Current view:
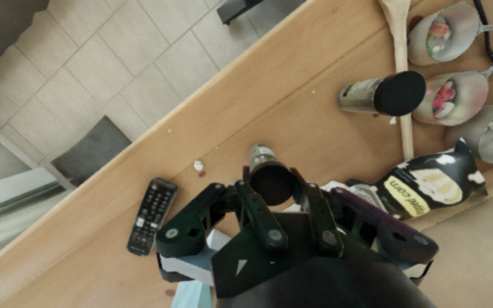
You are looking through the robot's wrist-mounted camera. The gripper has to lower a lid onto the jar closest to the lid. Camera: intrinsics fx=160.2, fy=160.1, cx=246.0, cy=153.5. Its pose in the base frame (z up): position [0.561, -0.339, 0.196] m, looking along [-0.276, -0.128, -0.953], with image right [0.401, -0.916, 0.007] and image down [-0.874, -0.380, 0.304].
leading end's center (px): (270, 181)
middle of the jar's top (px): (266, 175)
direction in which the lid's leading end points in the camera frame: [-0.01, -0.31, 0.95]
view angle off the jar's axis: 26°
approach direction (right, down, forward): [-0.01, -0.30, 0.95]
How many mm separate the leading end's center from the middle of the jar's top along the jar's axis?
Unclear at this size: about 12 to 32 mm. A closer look would settle it.
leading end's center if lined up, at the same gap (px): (269, 187)
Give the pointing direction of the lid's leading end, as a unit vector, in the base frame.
[0.00, 0.01, -1.00]
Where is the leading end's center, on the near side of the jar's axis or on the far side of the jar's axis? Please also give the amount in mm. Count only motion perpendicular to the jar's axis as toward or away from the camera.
near side, 5.9 mm
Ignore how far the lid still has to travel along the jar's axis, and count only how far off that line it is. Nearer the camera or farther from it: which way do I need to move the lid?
Farther from it.
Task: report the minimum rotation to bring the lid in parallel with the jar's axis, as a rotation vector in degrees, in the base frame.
[0, 0, 0]
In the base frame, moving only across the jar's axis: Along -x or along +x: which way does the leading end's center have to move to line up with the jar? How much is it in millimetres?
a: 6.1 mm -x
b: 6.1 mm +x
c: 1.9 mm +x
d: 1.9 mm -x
a
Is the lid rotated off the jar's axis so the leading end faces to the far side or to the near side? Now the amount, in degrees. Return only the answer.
0°
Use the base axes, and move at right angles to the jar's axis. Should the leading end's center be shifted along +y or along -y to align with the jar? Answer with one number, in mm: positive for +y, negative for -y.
-2.0
